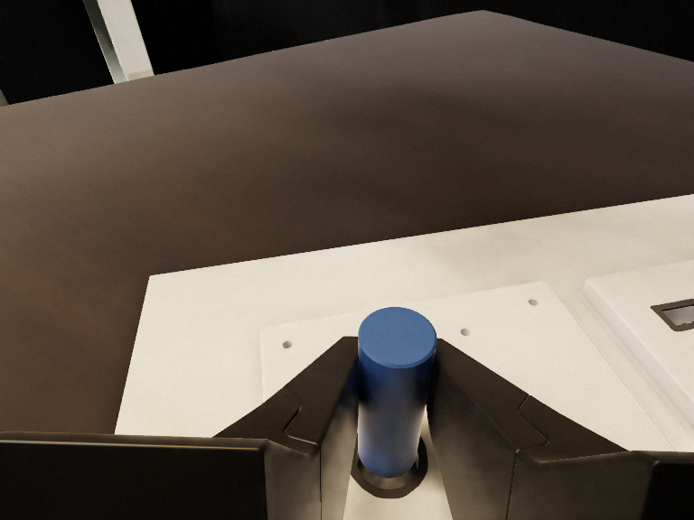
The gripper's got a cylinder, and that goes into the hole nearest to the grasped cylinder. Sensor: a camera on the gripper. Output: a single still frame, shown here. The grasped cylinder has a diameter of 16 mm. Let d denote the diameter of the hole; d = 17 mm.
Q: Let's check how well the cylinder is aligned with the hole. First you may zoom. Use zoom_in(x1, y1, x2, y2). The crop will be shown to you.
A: zoom_in(280, 260, 540, 520)
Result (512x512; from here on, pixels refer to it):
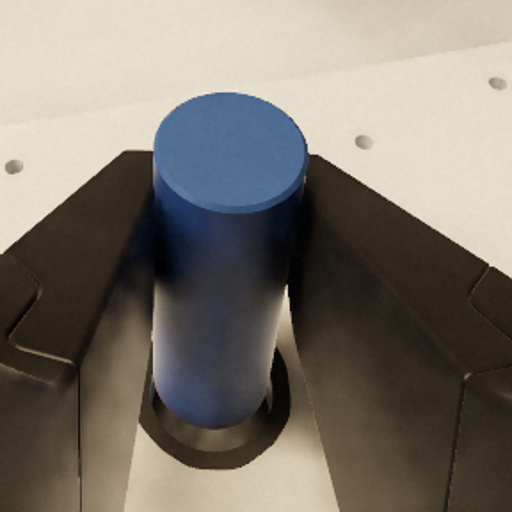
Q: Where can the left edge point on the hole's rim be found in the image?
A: x=149, y=383
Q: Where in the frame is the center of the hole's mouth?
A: x=211, y=387
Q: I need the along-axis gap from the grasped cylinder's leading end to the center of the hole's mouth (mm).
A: 1
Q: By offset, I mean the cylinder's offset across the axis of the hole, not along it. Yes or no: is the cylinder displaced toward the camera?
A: No
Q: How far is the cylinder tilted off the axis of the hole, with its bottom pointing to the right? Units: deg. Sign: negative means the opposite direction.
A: -2
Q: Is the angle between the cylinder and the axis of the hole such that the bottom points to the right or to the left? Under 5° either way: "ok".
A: ok
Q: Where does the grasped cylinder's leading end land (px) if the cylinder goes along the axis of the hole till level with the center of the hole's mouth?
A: x=210, y=376
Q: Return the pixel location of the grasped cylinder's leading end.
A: x=210, y=372
